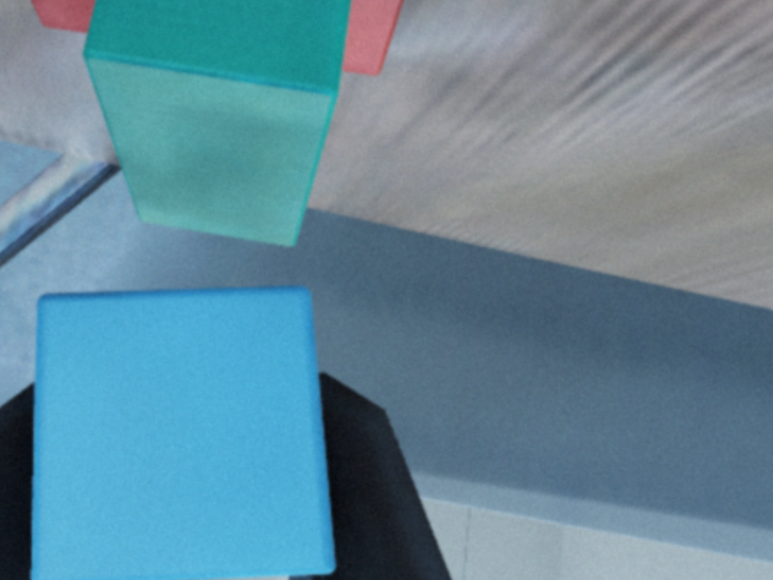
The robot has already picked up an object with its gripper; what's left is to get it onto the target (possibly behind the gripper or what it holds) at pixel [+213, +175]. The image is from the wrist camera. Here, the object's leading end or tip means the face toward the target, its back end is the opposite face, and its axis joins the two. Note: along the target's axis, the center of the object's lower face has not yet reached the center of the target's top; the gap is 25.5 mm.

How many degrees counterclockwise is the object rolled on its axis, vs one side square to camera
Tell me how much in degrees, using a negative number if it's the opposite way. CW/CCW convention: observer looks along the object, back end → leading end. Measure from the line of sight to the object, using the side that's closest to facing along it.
1
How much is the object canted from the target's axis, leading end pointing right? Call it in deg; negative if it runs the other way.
-12
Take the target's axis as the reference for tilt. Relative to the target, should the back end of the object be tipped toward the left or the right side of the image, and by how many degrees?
Toward the left side, 12 degrees
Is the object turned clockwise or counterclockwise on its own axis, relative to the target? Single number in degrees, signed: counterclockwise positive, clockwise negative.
-2
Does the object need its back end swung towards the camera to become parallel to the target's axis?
No
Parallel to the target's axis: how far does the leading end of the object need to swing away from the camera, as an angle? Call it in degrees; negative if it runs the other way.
-2
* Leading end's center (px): (179,343)
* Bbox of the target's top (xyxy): [76, 50, 343, 250]
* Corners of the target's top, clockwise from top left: (76,50), (343,92), (295,250), (136,223)
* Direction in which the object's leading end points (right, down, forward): [-0.04, -0.95, 0.30]
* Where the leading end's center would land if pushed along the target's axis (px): (212,174)
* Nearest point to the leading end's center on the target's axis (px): (180,343)
